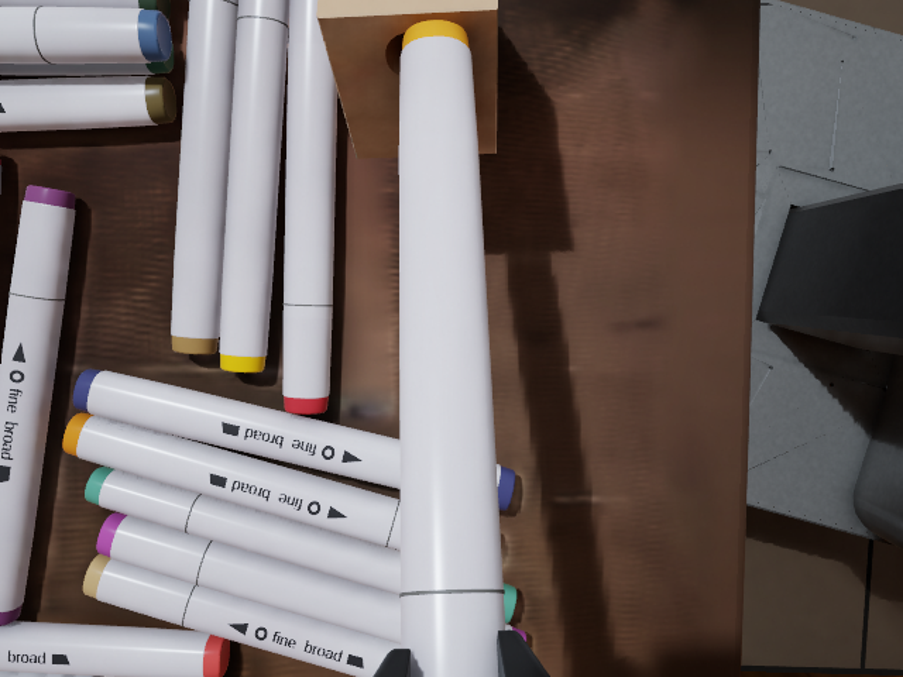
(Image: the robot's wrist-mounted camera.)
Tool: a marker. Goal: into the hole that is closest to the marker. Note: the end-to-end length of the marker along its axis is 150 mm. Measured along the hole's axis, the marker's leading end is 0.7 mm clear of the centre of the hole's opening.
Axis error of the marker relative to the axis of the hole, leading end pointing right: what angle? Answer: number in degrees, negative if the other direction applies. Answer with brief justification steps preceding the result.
Leading end at (435,40)
50 mm back along its center line: (440,238)
If it were straight, that would be at (435,238)
The difference has a component of 5.4 px right
At about 5.23 px/mm, that's 5.4 / 5.23 = 1.0 mm
Its back end leans asin(1.0 / 50) = 1° that way, so its leading end points left
Answer: -1

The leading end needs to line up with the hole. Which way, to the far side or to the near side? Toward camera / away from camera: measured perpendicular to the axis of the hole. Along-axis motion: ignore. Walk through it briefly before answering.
Leading end at (435,40), hole at (422,56)
Gap along the axis ≈ 0.7 mm
Pushed straight in, it lands at (435,38)
Its miss has a component of 18.5 px to the near side
Scale that way ≈ 3.45 px/mm
Offset = 18.5 / 3.45 = 5.4 mm
Answer: far side

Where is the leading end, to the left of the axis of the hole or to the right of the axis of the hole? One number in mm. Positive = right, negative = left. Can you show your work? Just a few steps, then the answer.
Leading end at (435,40), hole at (422,56)
Gap along the axis ≈ 0.7 mm
Pushed straight in, it lands at (435,38)
Its miss has a component of 12.4 px right
Scale that way ≈ 4.49 px/mm
Offset = 12.4 / 4.49 = 2.8 mm
Answer: 2.8
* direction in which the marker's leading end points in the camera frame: [-0.03, -0.92, 0.39]
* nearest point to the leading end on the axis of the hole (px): (422,58)
